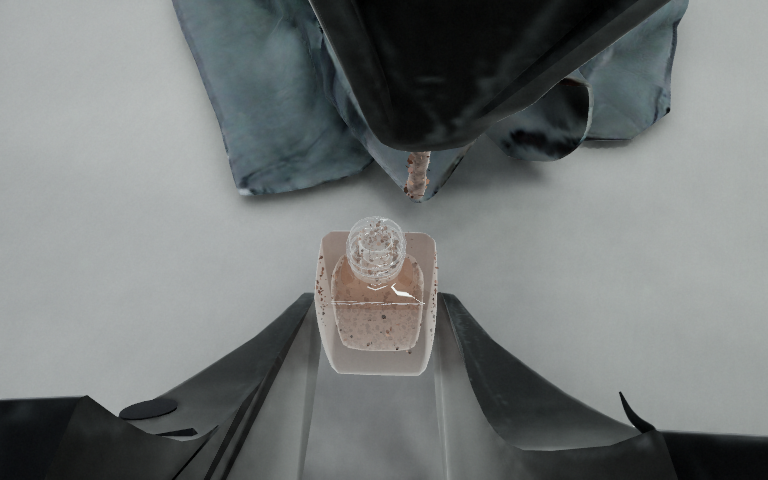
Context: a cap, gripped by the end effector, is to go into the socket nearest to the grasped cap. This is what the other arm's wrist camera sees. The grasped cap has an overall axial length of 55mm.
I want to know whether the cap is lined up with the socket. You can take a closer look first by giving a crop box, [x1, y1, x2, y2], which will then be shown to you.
[320, 130, 470, 280]
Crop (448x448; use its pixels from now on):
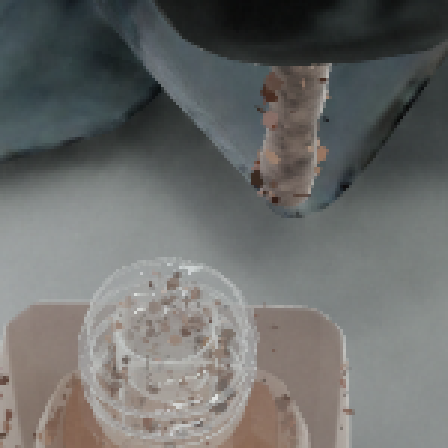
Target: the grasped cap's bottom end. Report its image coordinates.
x=279, y=188
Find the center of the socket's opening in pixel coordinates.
x=166, y=318
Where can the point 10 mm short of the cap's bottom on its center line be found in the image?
x=290, y=96
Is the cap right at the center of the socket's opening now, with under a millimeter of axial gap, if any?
no
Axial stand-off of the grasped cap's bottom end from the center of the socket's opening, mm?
7.2 mm
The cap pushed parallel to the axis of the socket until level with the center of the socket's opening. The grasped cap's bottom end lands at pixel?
x=274, y=259
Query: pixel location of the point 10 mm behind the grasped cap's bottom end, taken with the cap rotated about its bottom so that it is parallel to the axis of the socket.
x=288, y=77
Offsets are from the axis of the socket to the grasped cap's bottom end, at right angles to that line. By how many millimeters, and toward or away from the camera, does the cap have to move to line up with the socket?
5.2 mm toward the camera.
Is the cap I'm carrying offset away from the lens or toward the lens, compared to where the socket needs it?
It's offset away from the lens.
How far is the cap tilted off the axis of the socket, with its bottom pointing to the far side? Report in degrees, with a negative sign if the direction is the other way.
8.4
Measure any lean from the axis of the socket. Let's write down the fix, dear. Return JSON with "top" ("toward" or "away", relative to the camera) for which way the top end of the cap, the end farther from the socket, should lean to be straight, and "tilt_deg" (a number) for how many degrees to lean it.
{"top": "away", "tilt_deg": 8.4}
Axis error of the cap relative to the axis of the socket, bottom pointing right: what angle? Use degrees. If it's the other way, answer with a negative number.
-0.8
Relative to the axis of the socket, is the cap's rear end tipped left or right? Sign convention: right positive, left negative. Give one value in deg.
0.8
